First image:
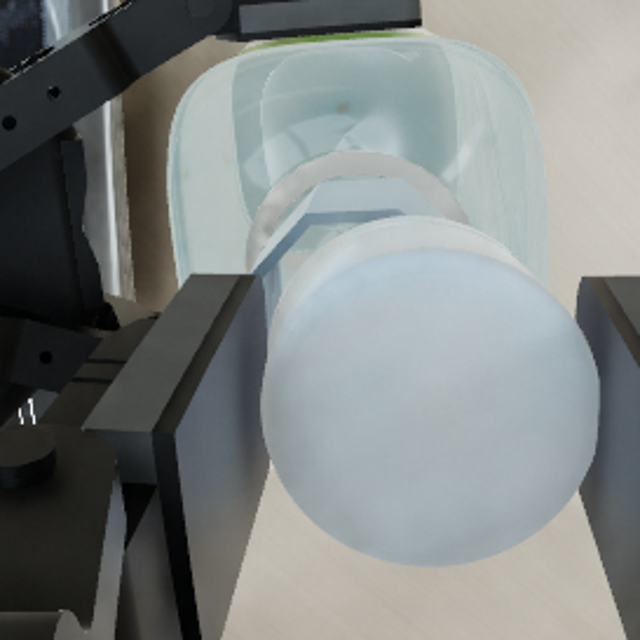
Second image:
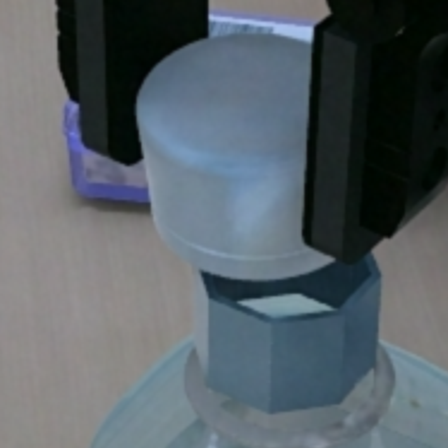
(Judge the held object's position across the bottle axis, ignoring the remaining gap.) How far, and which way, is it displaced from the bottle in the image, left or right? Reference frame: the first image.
6.6 mm right
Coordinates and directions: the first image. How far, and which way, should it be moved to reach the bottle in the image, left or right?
6.6 mm left
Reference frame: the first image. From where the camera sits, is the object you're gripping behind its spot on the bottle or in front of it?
Behind
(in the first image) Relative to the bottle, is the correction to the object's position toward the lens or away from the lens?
Toward the lens
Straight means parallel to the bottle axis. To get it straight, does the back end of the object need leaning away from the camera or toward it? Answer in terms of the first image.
Away from the camera
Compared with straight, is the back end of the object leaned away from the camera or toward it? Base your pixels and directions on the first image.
Toward the camera
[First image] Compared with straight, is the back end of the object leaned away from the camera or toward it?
Toward the camera
